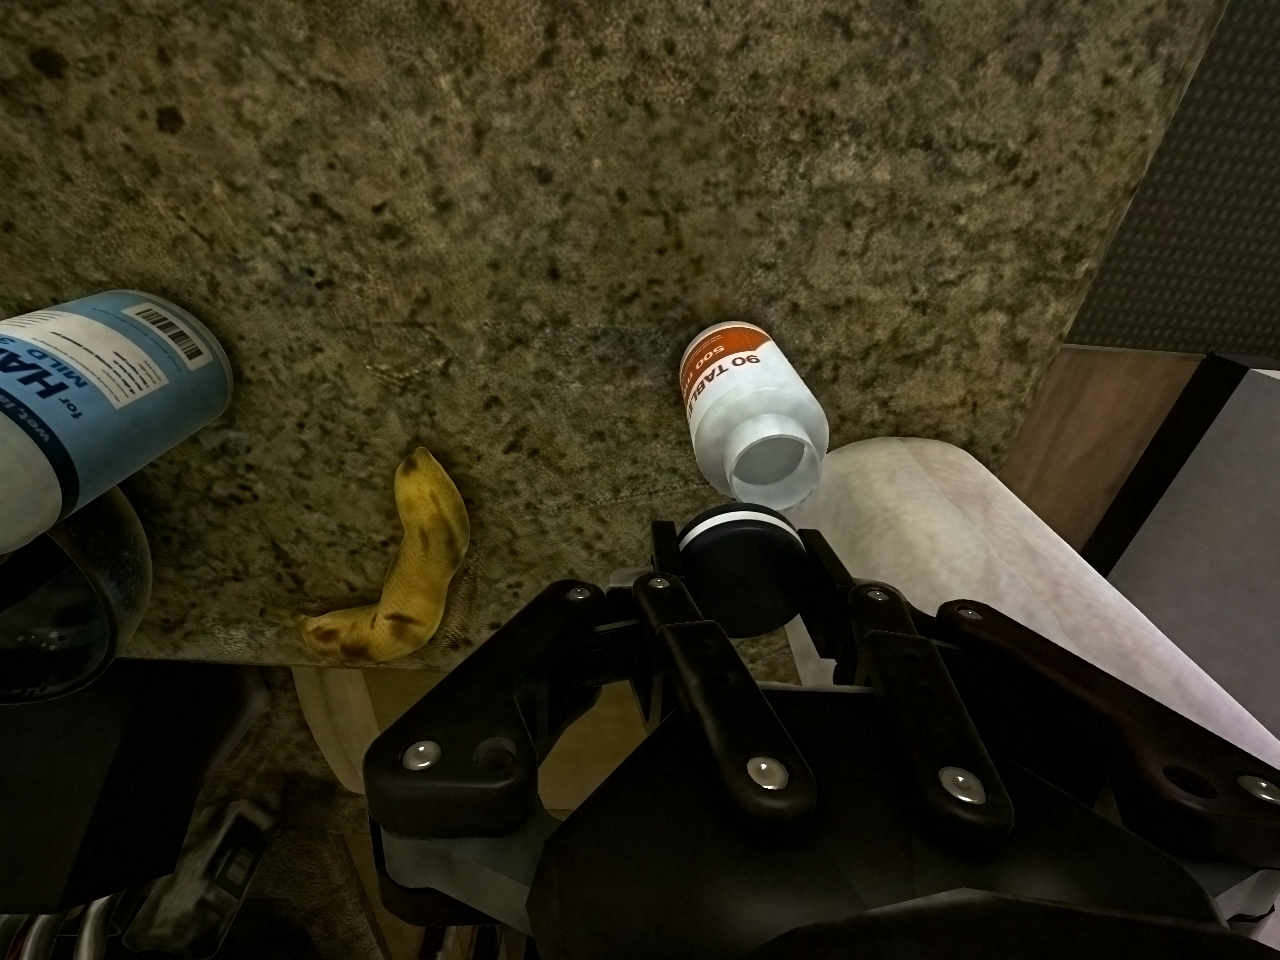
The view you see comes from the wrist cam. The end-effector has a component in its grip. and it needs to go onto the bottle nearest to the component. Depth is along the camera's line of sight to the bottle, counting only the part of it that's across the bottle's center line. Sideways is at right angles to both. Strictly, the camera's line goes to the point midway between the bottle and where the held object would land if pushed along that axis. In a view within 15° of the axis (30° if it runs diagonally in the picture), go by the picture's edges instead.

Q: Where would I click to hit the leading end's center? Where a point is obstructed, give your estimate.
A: (736, 558)

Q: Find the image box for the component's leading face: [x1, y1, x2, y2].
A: [671, 501, 801, 608]

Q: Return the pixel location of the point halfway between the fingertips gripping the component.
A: (732, 553)

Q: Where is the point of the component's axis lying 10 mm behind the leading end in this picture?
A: (741, 578)

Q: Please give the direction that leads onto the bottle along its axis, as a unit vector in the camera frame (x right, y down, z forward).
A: [-0.01, -0.52, 0.85]

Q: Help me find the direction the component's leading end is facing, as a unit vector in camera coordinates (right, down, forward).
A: [0.01, -0.46, 0.89]

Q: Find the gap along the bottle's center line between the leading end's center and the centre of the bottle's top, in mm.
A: 30.0 mm

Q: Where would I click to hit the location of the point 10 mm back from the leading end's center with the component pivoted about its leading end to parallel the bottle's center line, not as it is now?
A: (741, 580)

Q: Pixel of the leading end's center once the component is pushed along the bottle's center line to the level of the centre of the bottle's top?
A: (722, 503)

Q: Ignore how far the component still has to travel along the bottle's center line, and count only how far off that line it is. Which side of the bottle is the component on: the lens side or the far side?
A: the far side

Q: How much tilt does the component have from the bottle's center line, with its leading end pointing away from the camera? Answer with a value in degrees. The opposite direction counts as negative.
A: 4
